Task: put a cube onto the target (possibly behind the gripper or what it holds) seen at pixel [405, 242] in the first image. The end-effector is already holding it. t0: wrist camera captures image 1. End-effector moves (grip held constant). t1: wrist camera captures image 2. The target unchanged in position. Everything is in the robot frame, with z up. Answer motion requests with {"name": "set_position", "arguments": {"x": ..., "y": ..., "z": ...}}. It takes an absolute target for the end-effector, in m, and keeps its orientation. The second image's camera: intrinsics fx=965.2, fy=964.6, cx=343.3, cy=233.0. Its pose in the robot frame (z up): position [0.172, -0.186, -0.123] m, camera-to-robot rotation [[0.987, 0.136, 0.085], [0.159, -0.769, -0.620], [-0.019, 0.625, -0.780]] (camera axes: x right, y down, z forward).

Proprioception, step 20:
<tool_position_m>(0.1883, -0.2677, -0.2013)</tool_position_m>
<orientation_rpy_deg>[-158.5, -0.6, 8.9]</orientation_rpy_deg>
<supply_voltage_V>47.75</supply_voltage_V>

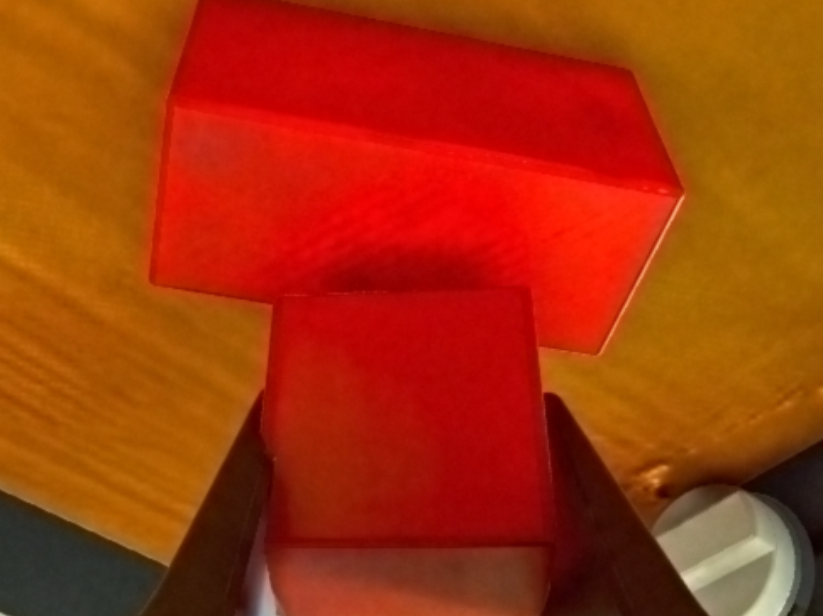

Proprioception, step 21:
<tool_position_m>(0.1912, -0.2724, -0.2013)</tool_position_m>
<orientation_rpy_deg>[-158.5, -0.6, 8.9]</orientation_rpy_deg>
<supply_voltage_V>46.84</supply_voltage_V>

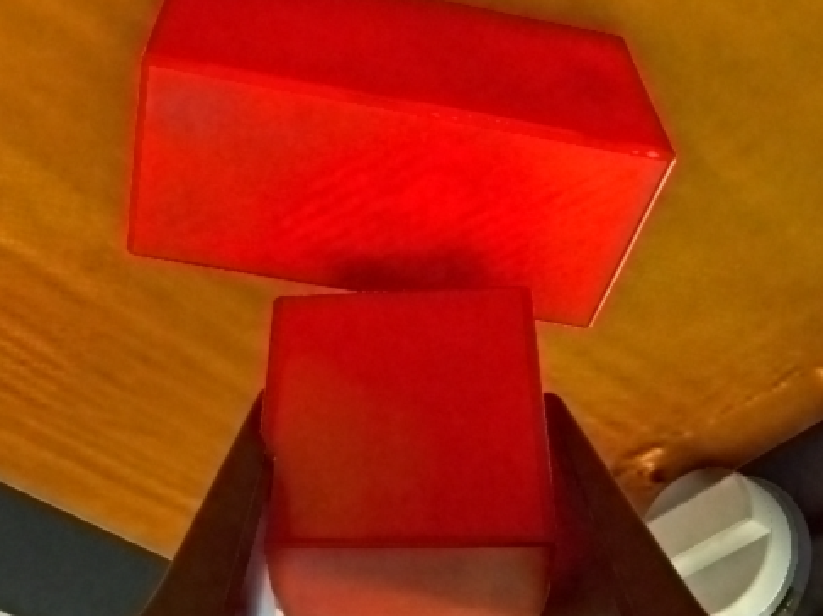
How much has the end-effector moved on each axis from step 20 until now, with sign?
(0.0029, -0.0047, 0.0000)
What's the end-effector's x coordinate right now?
0.1912
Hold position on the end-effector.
{"name": "set_position", "arguments": {"x": 0.1912, "y": -0.2724, "z": -0.2013}}
